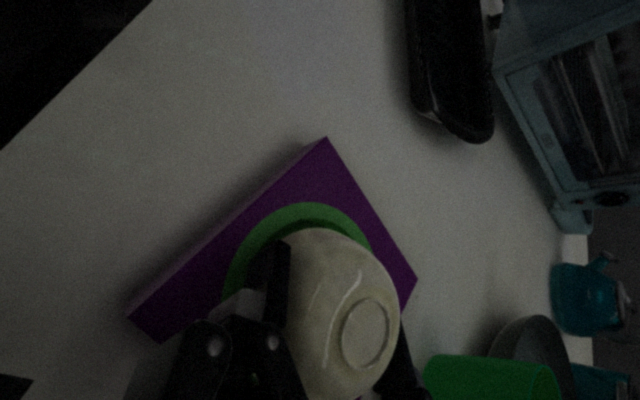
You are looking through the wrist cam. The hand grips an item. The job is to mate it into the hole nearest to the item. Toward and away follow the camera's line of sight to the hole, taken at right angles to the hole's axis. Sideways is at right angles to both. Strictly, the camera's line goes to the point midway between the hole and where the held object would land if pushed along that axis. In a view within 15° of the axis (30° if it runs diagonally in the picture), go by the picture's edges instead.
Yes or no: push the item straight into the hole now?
No. Swing the item's back end 6 degrees toward the top of the picture, pivoting on its leading end. Shift the item 4.7 mm toward the top of the picture and 4.2 mm to the far side. Then push it straight in.
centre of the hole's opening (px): (316, 298)
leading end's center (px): (315, 307)
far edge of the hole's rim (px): (369, 312)
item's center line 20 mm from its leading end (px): (340, 319)
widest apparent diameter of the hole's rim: 172 px
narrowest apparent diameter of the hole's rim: 129 px
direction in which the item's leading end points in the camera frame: [-0.59, 0.03, 0.81]
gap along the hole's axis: 5.6 mm
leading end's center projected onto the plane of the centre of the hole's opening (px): (308, 306)
